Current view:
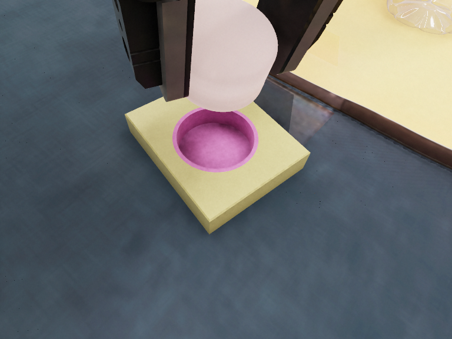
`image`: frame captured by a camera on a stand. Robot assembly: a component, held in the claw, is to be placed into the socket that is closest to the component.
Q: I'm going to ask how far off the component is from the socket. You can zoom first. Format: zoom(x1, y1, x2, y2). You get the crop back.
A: zoom(70, 0, 350, 280)
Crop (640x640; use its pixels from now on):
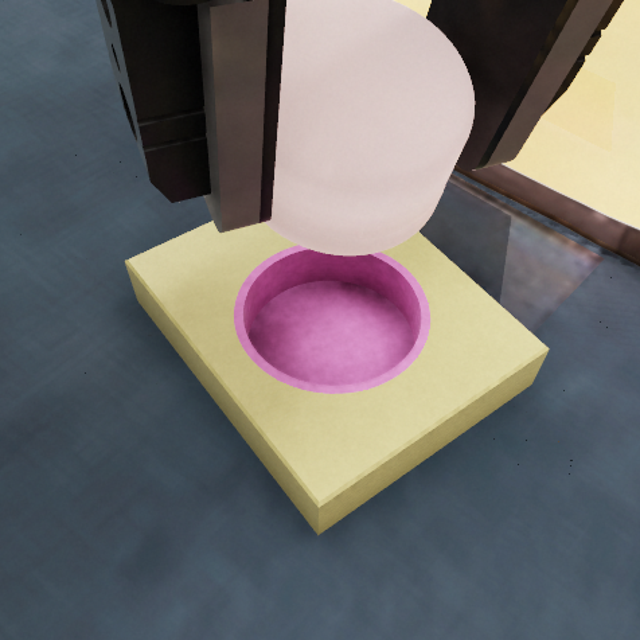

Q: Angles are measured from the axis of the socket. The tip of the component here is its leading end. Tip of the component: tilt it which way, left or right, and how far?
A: 7° to the right

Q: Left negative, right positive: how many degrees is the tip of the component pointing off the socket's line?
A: -7°

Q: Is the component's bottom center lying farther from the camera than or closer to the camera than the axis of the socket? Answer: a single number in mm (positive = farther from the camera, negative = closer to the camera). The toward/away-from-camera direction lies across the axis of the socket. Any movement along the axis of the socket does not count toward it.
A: 0.4

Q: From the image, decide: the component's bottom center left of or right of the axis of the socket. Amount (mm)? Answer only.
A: 0.1 mm right

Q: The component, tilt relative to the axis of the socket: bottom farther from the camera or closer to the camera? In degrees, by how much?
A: 14° farther

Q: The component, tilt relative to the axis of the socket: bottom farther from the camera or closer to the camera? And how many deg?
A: 14° farther

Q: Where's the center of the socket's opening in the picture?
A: (332, 311)

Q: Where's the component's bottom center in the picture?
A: (339, 162)

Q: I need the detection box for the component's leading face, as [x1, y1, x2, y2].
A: [232, 77, 441, 255]

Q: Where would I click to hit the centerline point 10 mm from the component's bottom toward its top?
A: (350, 116)

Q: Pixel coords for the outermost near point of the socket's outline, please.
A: (329, 385)

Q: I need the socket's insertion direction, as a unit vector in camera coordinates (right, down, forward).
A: [-0.06, 0.55, 0.83]

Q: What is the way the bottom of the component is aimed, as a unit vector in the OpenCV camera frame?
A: [-0.17, 0.32, 0.93]

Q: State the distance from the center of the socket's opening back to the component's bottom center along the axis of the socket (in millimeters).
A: 34.5

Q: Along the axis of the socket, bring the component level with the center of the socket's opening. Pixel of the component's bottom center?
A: (333, 309)

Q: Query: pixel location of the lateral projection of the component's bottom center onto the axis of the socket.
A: (338, 164)

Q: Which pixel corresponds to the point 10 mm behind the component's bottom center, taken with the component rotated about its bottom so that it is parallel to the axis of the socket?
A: (342, 103)
